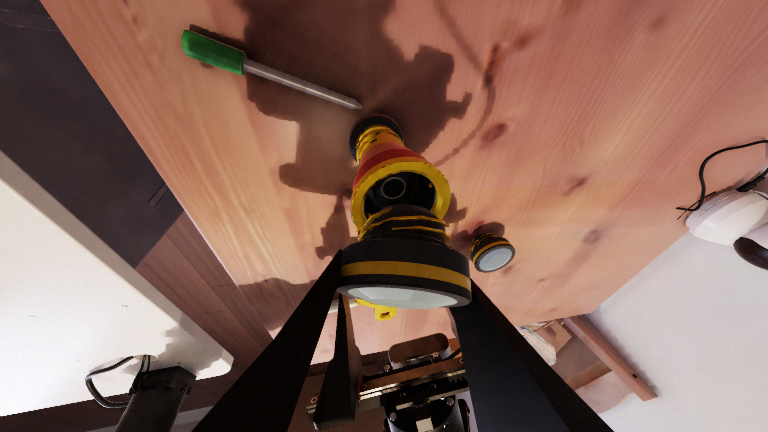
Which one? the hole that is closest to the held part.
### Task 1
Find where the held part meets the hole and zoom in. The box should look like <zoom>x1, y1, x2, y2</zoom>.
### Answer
<zoom>310, 80, 560, 330</zoom>
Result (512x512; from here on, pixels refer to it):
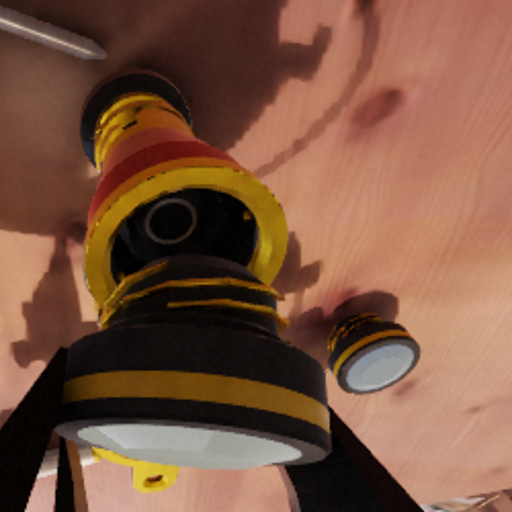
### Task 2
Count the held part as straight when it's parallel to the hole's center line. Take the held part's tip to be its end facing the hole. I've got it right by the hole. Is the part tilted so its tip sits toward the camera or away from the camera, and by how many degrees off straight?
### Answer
Tip toward the camera, 18°
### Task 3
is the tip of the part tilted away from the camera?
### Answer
no
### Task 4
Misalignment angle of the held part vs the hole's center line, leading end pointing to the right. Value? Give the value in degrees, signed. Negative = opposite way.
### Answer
22
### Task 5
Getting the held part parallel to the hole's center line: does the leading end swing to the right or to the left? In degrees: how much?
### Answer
22 degrees left
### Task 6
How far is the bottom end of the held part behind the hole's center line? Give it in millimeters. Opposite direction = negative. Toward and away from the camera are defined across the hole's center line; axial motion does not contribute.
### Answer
-6
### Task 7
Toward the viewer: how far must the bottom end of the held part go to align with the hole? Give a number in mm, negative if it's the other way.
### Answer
-6
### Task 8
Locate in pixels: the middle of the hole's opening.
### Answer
[188, 262]
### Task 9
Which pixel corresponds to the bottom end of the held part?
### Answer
[196, 284]
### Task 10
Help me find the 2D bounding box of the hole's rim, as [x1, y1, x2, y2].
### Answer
[105, 187, 269, 322]
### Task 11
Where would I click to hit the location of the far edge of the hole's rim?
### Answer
[209, 316]
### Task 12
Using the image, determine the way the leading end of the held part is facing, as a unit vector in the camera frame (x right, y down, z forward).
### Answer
[0.10, -0.88, 0.46]
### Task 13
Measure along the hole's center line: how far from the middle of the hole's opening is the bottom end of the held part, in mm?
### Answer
15 mm
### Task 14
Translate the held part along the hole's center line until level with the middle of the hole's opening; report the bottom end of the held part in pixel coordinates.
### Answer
[181, 246]
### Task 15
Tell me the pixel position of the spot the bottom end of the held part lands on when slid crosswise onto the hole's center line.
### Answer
[204, 301]
